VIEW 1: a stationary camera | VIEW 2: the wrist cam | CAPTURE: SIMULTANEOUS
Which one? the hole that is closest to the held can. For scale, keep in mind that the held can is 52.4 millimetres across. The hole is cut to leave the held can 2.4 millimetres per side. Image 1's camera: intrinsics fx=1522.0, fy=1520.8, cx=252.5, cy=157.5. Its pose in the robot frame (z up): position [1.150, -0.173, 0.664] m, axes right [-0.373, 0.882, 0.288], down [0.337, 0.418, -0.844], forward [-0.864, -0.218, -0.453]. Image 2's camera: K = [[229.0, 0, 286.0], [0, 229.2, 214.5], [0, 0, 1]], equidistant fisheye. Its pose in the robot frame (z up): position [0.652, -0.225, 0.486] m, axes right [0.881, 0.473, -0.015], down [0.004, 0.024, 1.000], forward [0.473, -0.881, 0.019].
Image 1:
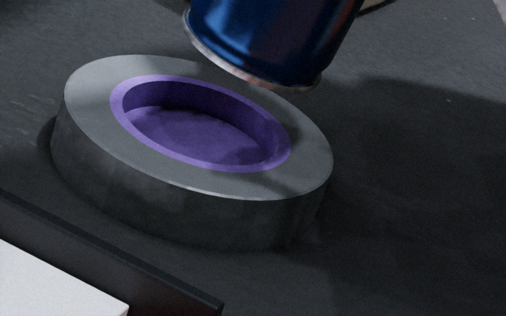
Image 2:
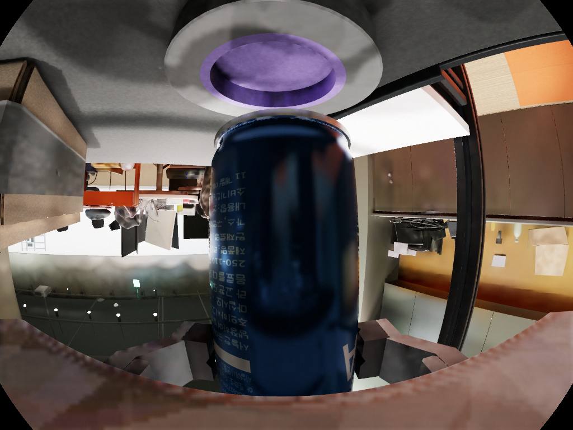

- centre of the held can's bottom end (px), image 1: (250, 49)
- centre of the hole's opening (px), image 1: (201, 121)
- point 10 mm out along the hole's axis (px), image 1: (209, 97)
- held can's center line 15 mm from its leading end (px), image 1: (269, 12)
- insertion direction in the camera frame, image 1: [-0.29, 0.84, 0.45]
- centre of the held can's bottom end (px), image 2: (282, 144)
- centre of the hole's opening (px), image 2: (272, 81)
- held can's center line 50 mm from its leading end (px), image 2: (284, 278)
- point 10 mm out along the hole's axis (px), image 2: (271, 99)
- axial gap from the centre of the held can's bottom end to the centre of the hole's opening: 33.4 mm
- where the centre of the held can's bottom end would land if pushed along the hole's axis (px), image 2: (284, 72)
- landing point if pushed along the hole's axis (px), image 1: (223, 133)
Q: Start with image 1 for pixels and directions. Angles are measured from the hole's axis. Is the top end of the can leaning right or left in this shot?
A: Right.
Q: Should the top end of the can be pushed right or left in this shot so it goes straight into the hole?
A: Left.
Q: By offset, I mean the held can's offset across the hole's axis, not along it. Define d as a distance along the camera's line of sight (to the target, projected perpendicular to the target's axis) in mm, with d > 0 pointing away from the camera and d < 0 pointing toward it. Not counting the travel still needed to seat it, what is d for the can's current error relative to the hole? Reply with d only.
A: -3.6
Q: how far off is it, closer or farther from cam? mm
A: closer, 3.6 mm
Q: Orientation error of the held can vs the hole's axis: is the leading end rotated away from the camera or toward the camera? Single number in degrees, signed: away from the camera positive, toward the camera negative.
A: 0
